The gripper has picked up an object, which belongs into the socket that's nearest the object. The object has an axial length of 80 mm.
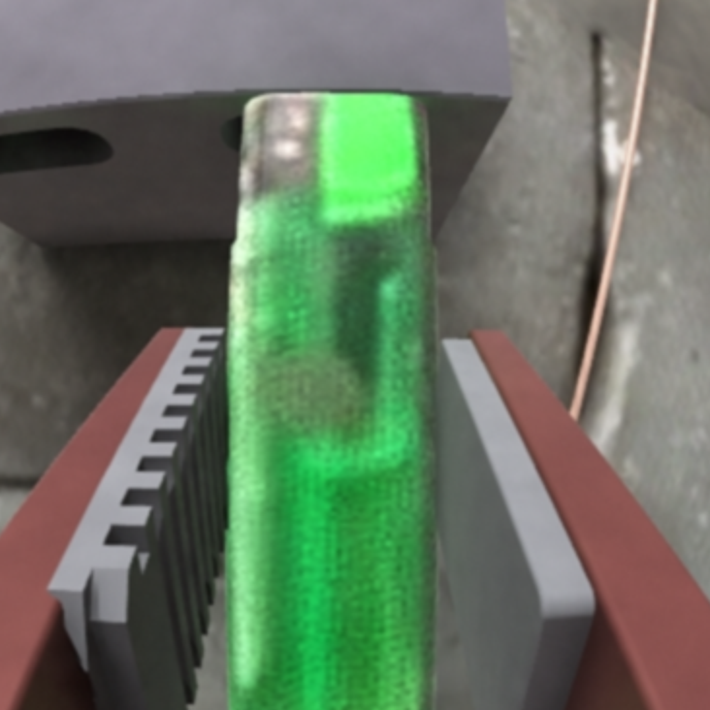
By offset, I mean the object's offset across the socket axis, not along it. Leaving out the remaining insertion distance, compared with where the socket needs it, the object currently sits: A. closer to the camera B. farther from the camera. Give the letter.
A
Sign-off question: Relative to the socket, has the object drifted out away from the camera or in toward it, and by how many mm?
In toward the camera, 9.9 mm
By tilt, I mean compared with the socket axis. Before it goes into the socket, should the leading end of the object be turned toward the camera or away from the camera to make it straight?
toward
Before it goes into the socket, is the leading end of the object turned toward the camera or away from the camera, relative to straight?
away
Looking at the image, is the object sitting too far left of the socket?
No
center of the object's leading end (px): (335, 114)
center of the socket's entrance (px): (319, 135)
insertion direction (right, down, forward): [0.00, -1.00, -0.03]
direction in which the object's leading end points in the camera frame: [0.00, -1.00, 0.04]
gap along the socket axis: 1.5 mm
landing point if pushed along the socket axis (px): (335, 103)
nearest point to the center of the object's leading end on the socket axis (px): (318, 145)
